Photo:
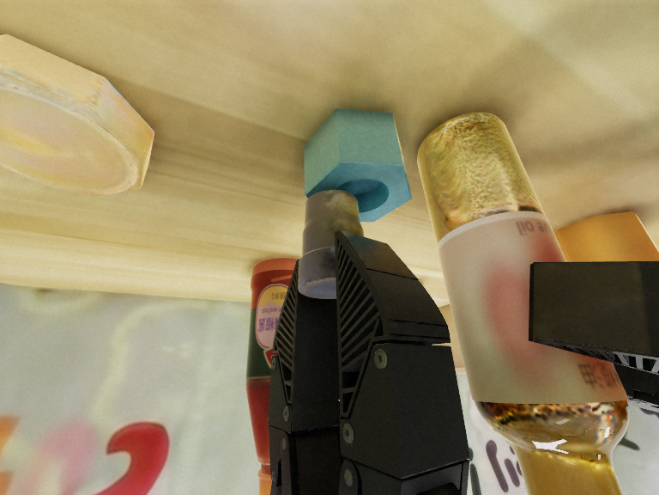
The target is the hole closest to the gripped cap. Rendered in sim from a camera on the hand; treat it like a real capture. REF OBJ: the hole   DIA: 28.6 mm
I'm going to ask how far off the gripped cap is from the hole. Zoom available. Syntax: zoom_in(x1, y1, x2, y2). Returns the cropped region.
zoom_in(230, 140, 440, 350)
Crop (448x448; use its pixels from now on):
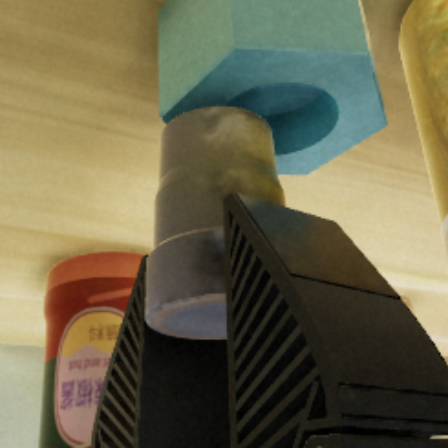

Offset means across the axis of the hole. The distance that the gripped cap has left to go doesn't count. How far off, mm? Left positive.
14.5 mm

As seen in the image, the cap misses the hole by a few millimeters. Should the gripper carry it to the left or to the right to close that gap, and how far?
To the right, 14.5 mm

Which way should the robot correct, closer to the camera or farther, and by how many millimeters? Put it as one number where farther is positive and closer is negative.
-3.3 mm

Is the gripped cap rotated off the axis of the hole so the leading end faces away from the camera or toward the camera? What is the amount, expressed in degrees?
toward, 1 degree
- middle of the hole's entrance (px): (276, 122)
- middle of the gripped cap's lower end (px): (215, 138)
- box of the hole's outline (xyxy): [215, 82, 338, 155]
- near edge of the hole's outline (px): (276, 81)
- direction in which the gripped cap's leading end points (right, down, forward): [-0.05, -0.91, 0.41]
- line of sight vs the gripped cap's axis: 57 degrees
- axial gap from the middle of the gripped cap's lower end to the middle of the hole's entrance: 0.7 mm
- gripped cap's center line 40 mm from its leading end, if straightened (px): (224, 300)
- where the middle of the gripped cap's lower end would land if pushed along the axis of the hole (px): (215, 136)
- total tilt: 1 degree
